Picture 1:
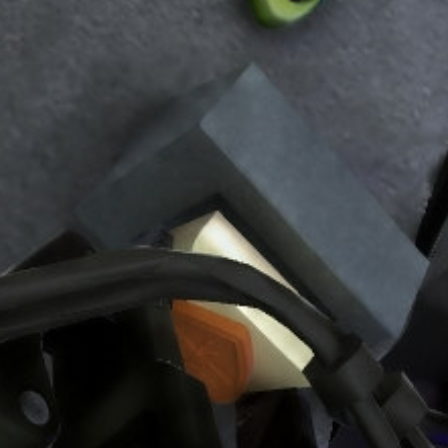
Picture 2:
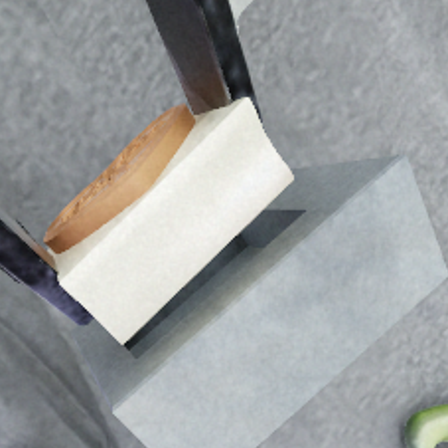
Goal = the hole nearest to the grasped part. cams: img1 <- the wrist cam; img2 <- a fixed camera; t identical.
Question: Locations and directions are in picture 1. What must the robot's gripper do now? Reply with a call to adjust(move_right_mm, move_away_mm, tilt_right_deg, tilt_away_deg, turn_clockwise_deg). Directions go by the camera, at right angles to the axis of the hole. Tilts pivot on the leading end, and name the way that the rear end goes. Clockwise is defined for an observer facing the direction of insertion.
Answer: adjust(-0.9, 3.8, -4, 0, -3)
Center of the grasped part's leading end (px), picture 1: (222, 290)
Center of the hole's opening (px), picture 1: (227, 278)
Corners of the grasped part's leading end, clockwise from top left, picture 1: (117, 252), (217, 209), (338, 333), (225, 355)
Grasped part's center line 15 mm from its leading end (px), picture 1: (200, 330)
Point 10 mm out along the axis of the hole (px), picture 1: (211, 301)
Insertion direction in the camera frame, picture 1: [0.48, -0.60, 0.64]
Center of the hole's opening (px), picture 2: (188, 272)
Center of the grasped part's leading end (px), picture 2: (177, 249)
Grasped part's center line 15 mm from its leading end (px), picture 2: (136, 197)
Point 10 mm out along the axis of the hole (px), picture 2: (165, 239)
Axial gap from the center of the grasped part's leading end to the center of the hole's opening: 7 mm
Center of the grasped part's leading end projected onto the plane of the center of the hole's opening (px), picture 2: (194, 272)
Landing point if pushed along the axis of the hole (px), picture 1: (233, 274)
